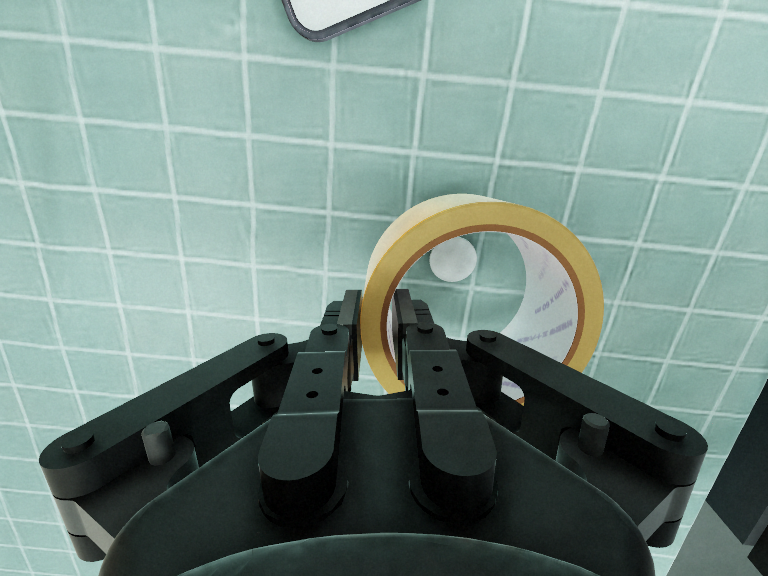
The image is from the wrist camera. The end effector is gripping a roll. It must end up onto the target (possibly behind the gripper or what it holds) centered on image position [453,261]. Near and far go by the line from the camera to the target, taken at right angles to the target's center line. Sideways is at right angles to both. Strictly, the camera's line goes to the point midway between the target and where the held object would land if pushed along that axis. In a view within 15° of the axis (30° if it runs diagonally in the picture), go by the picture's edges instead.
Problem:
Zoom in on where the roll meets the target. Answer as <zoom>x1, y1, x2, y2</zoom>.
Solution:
<zoom>320, 120, 620, 420</zoom>
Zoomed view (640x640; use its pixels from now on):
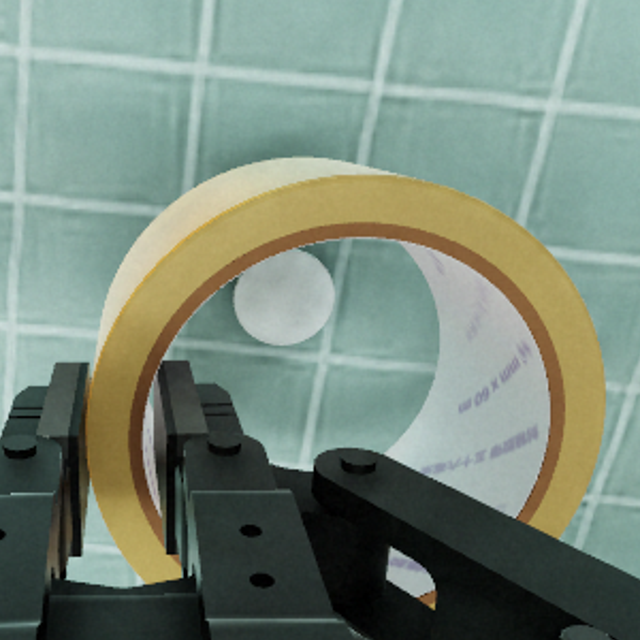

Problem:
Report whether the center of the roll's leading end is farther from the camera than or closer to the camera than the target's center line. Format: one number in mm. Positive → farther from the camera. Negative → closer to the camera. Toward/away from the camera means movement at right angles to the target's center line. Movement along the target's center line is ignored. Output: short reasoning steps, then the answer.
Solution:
Leading end at [289, 354], target at [285, 301]
Gap along the axis ≈ 34.2 mm
Pushed straight on, it lands at [272, 309]
Its miss has a component of 2.9 px farther from the camera
Scale that way ≈ 3.29 px/mm
Offset = 2.9 / 3.29 = 0.9 mm
=> +0.9

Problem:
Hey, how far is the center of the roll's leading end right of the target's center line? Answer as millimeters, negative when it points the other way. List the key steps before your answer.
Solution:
Leading end at [289, 354], target at [285, 301]
Gap along the axis ≈ 34.2 mm
Pushed straight on, it lands at [272, 309]
Its miss has a component of 15.6 px left
Scale that way ≈ 3.57 px/mm
Offset = 15.6 / 3.57 = 4.4 mm
=> -4.4

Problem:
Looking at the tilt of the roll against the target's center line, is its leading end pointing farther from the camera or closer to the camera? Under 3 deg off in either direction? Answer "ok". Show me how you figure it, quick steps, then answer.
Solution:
Leading end at [289, 354]
50 mm back along its center line: [339, 431]
If it were straight, that would be at [328, 453]
The difference has a component of 15.6 px closer to the camera
At about 4.68 px/mm, that's 15.6 / 4.68 = 3.3 mm
Its tail end leans asin(3.3 / 50) = 4° that way, so its leading end points farther from the camera
=> farther

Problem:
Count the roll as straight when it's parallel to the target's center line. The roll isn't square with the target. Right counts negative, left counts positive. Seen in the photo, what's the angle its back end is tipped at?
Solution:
-4°

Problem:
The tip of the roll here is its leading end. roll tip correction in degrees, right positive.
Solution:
4

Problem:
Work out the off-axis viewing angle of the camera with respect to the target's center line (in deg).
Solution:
20 deg

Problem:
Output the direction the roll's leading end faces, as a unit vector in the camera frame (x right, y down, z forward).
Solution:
[0.00, -0.29, 0.96]
